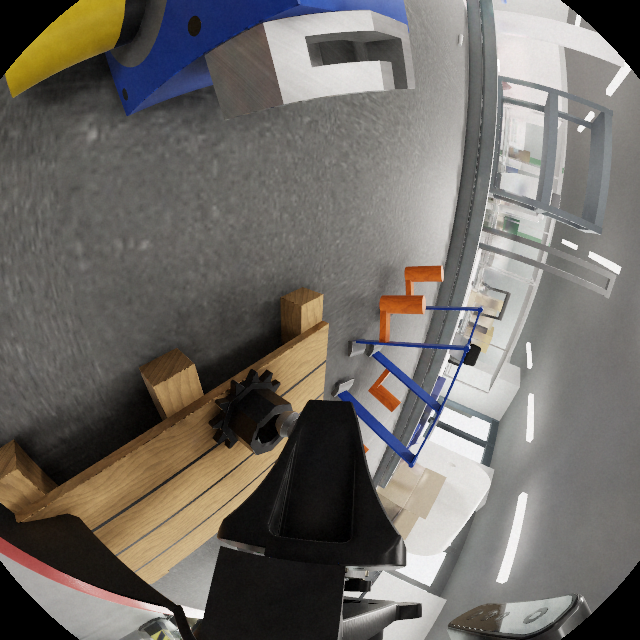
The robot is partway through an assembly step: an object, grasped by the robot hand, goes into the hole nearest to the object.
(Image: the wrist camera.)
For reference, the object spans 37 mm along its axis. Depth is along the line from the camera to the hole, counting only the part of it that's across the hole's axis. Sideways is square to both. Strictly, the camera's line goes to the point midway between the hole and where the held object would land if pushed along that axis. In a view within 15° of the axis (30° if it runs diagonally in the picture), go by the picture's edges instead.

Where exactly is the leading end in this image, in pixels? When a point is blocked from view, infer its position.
x=281, y=419
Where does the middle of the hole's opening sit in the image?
x=271, y=430
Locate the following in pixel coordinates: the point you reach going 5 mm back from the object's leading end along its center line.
x=288, y=424
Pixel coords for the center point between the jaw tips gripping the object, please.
x=331, y=434
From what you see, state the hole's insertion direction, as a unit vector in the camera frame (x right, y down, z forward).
[-0.80, -0.34, 0.50]
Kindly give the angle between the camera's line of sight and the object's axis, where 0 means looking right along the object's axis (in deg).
63
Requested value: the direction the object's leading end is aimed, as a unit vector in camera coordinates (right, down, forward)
[-0.81, -0.32, 0.50]
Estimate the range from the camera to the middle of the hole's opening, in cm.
16.9 cm
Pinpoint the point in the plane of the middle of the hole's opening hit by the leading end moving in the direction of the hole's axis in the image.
x=273, y=413
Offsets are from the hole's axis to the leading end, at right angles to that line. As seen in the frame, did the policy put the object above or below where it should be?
Above
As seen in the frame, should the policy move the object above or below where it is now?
Below
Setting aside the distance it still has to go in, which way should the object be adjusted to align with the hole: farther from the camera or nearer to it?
Farther
